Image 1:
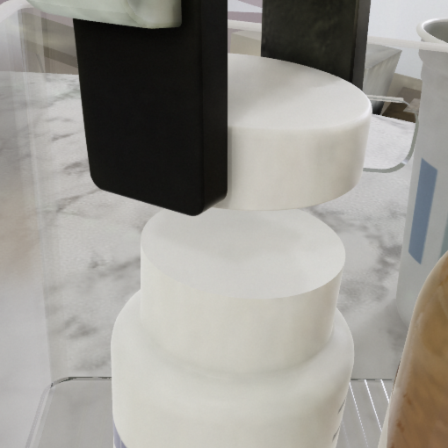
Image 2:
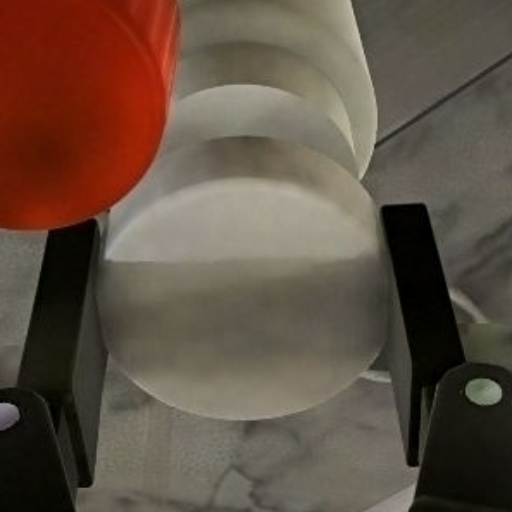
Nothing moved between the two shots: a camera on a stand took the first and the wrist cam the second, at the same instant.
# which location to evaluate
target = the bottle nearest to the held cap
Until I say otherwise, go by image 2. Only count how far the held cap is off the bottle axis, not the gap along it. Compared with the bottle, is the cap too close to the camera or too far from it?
Too far
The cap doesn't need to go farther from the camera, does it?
No, it doesn't.
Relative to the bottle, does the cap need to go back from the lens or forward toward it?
Forward toward the lens, 3 mm.
